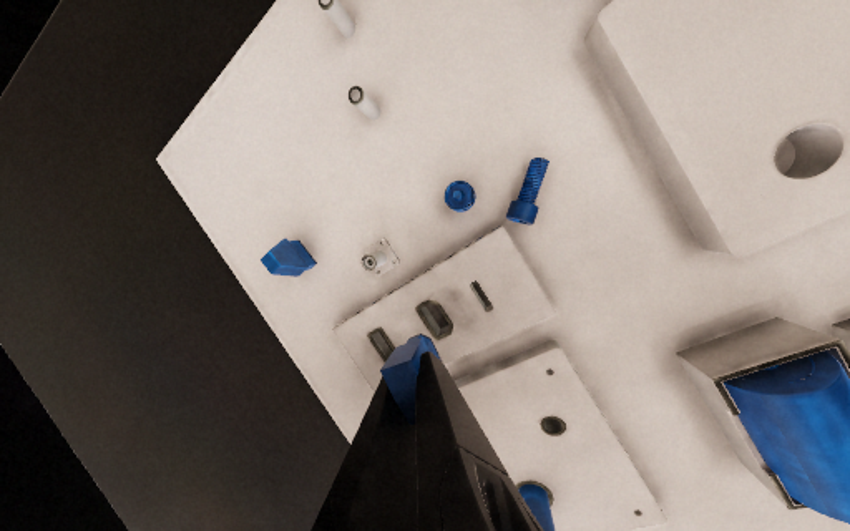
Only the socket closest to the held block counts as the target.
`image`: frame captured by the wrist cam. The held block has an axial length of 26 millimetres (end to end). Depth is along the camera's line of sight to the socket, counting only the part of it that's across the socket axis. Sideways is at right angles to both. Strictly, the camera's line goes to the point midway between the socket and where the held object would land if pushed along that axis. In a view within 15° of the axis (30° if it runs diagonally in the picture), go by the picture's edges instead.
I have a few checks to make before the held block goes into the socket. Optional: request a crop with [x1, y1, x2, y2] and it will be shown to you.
[340, 260, 510, 430]
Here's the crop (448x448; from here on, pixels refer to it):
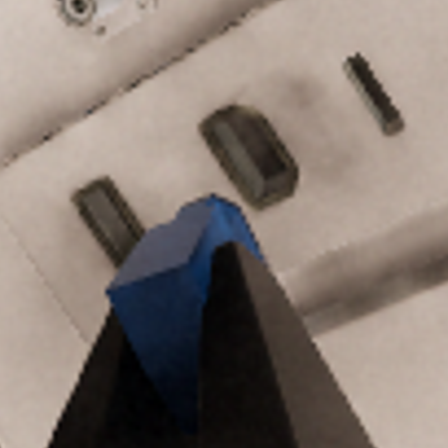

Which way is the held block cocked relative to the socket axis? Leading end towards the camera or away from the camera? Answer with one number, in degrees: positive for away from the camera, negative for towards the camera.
1

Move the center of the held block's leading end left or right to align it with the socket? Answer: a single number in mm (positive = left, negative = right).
3

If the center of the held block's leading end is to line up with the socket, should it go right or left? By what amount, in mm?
Left, 3 mm

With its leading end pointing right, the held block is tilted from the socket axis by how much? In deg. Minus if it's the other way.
1

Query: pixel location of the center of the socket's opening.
(252, 155)

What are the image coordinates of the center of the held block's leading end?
(230, 244)

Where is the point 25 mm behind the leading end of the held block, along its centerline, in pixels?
(183, 349)

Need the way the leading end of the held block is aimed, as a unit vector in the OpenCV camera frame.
[0.24, -0.18, 0.95]

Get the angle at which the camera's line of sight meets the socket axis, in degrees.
26 degrees

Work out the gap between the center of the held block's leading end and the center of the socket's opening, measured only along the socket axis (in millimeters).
31 mm

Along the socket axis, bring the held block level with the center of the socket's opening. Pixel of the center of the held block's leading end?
(264, 162)

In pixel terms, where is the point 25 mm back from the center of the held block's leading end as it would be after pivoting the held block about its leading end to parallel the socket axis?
(184, 354)
